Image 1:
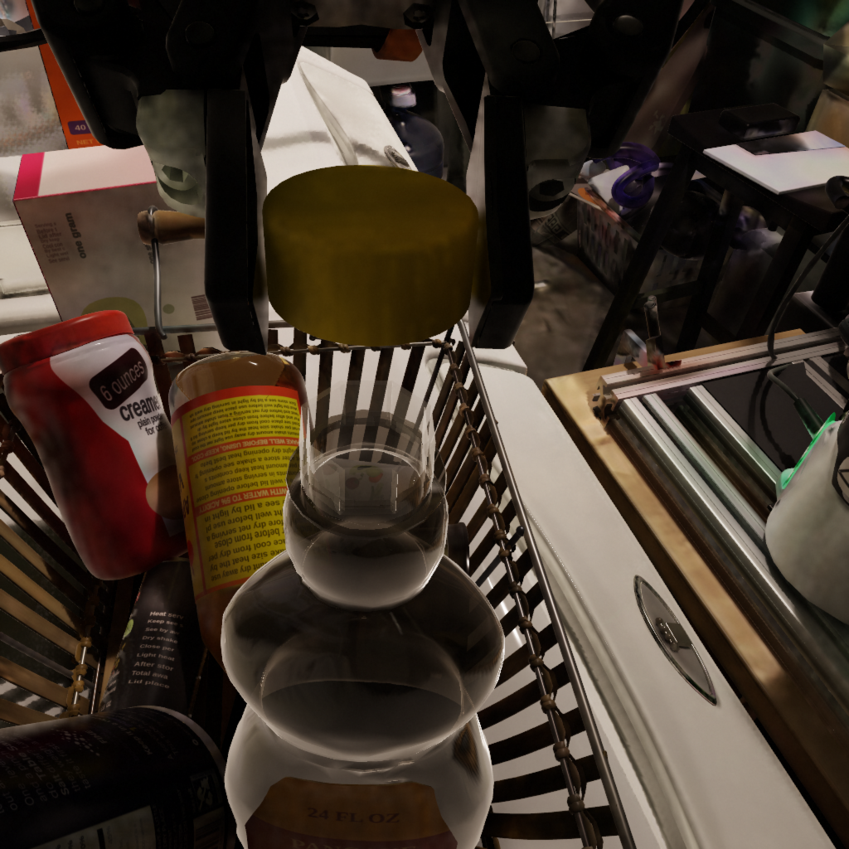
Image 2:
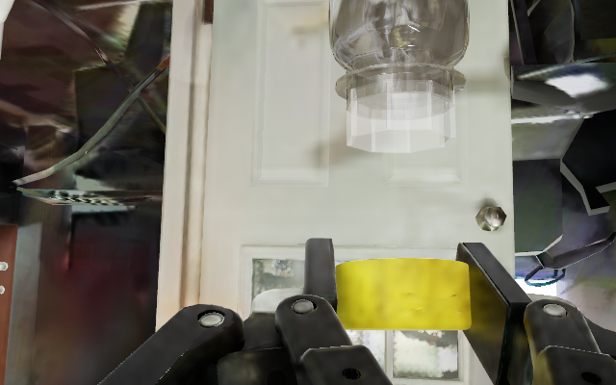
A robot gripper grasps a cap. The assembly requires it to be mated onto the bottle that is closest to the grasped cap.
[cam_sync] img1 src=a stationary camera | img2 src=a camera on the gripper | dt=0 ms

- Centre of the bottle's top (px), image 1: [367, 423]
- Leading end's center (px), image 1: [370, 292]
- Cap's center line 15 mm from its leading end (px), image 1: [371, 208]
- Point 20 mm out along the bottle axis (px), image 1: [367, 345]
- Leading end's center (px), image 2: [400, 266]
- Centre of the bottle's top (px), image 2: [399, 142]
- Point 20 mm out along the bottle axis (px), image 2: [400, 216]
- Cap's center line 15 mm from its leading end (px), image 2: [402, 324]
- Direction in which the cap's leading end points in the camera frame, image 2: [0.00, -0.97, 0.23]
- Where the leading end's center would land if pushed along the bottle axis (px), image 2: [400, 143]
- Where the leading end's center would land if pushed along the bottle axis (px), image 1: [369, 428]
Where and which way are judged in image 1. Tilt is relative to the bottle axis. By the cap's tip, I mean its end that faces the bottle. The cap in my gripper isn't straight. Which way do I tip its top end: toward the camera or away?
Toward the camera.
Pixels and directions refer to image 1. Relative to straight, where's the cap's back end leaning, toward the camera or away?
It's leaning away from the camera.
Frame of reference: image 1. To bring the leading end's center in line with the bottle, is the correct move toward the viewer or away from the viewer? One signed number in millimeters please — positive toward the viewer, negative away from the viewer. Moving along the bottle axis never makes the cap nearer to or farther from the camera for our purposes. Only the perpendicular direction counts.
-1.6
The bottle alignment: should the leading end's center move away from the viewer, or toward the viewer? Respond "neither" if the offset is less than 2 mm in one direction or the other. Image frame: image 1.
neither
